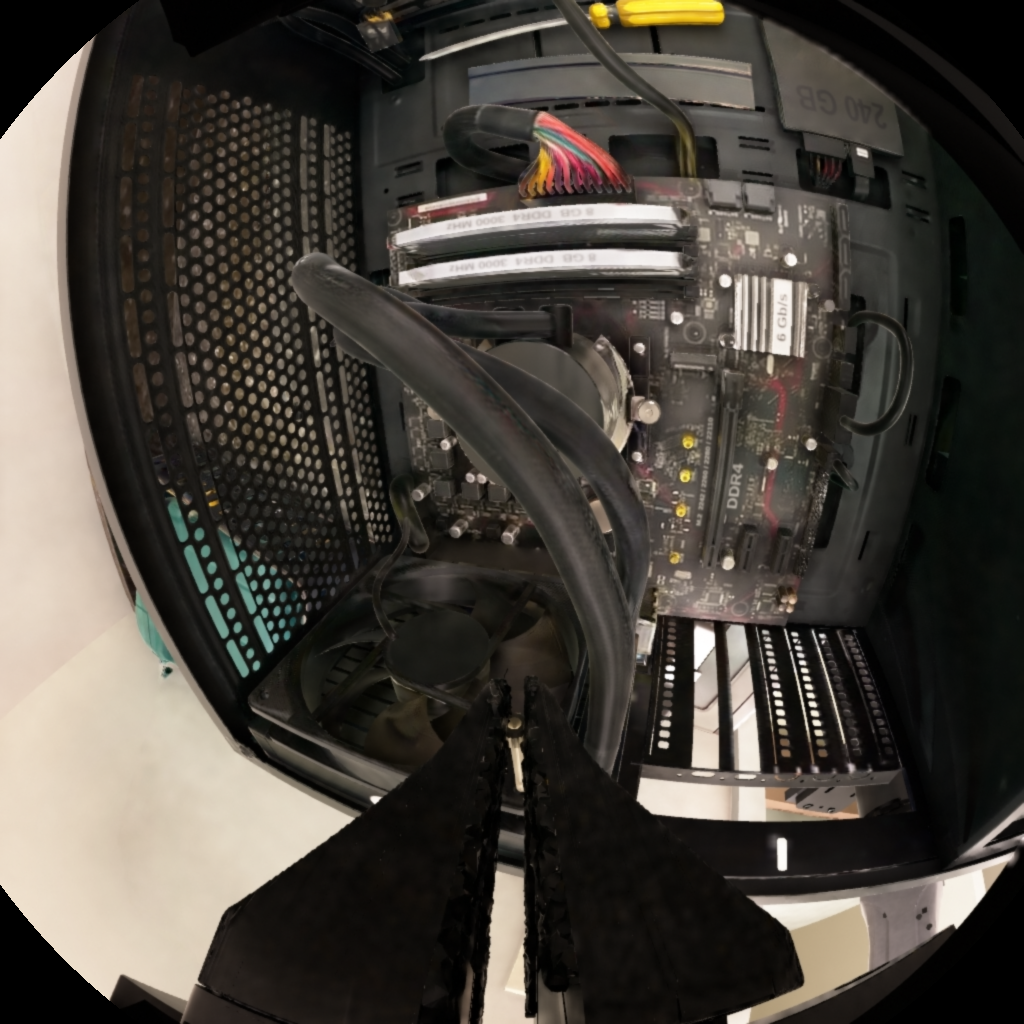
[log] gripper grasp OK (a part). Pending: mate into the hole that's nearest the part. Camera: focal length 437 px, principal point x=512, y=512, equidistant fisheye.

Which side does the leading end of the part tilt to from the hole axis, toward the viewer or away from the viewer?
Away

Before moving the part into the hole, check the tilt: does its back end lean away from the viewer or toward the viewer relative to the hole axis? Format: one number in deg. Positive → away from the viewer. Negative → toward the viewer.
-3

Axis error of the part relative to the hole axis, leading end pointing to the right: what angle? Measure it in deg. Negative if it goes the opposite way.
1
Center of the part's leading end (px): x=522, y=787
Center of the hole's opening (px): x=521, y=789
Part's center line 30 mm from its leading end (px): x=515, y=736
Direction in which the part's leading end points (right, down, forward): [0.07, 0.88, 0.48]
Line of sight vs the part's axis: 26°
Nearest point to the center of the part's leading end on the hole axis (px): x=520, y=786
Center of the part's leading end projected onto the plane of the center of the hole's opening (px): x=522, y=790
